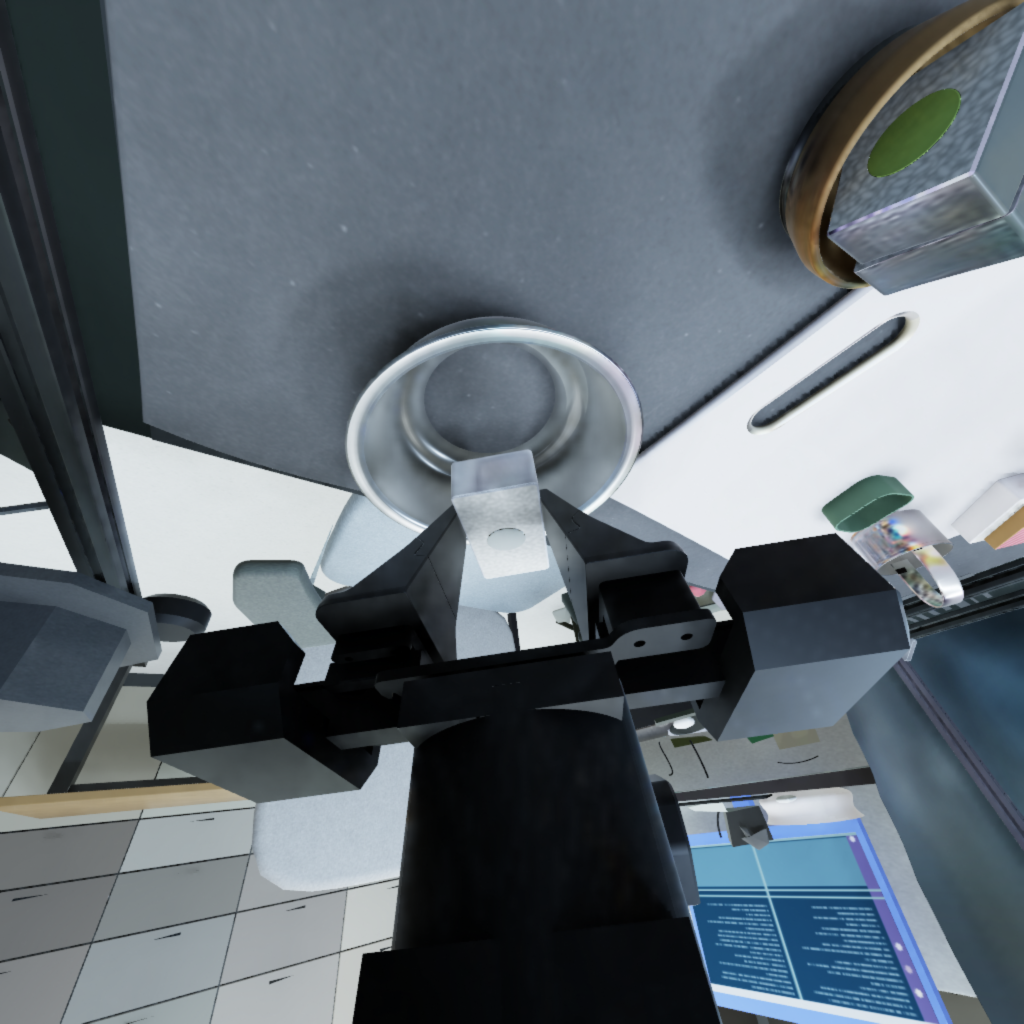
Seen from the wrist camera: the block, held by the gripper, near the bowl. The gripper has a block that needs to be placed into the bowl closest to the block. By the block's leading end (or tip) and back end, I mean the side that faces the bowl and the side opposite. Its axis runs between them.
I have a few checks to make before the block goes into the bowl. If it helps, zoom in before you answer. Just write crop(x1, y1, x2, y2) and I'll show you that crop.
crop(150, 110, 720, 680)
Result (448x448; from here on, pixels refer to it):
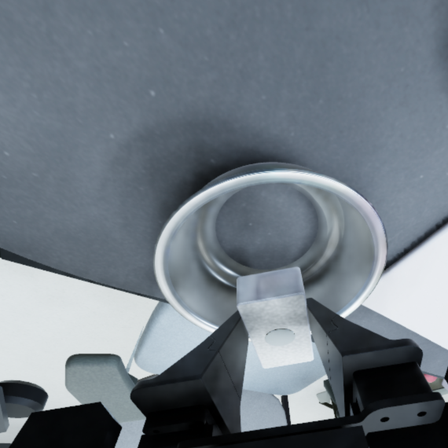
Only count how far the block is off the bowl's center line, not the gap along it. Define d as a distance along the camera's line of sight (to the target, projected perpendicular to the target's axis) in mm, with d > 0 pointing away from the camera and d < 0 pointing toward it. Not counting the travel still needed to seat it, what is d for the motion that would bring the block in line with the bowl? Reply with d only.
-26.6
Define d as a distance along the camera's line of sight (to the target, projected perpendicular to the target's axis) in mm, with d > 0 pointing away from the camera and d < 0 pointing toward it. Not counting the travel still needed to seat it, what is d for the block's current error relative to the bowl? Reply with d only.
26.6
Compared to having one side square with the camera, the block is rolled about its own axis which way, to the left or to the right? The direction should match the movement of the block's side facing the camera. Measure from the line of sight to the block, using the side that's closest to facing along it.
left
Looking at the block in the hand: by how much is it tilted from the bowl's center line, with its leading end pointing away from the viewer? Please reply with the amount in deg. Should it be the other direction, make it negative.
1
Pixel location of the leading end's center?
(277, 310)
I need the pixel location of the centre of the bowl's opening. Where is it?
(273, 279)
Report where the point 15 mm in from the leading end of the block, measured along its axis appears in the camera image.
(279, 329)
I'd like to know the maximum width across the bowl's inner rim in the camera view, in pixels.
216
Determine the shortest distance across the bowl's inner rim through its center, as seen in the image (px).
155
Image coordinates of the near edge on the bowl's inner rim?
(261, 178)
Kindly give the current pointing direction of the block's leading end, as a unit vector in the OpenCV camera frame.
[-0.10, -0.78, 0.62]
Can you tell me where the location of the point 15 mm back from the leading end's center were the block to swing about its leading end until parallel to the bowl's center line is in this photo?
(280, 329)
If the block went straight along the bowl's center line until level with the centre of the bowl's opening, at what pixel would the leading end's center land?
(277, 308)
